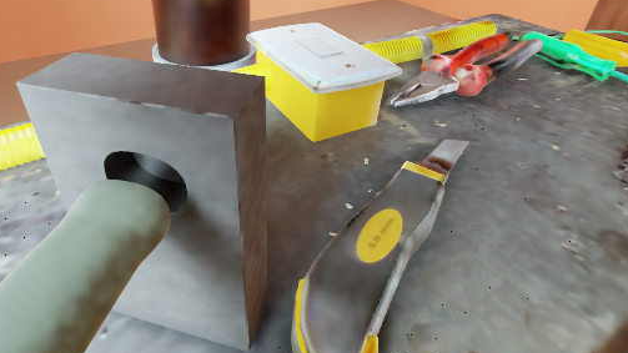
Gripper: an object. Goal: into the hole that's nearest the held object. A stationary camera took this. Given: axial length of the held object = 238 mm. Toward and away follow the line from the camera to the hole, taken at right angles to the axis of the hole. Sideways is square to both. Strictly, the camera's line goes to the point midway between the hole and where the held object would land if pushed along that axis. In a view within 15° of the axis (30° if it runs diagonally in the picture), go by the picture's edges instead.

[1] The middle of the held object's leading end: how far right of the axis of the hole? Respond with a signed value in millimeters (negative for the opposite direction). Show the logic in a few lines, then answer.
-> Leading end at [132, 205], hole at [145, 182]
Gap along the axis ≈ 8.9 mm
Pushed straight in, it lands at [148, 186]
Its miss has a component of 4.9 px right
Scale that way ≈ 3.26 px/mm
Offset = 4.9 / 3.26 = 1.5 mm
So: 1.5
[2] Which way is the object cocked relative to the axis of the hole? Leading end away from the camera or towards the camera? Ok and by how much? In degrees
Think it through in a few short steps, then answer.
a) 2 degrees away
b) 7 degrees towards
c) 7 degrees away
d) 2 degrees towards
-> Leading end at [132, 205]
30 mm back along its center line: [66, 287]
If it were straight, that would be at [59, 291]
The difference has a component of 6.8 px towards the camera
At about 1.89 px/mm, that's 6.8 / 1.89 = 3.6 mm
Its back end leans asin(3.6 / 30) = 7° that way, so its leading end points away from the camera
So: c
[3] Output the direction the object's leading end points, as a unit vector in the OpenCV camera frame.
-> [0.20, -0.47, 0.86]
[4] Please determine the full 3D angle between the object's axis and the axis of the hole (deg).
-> 7 degrees
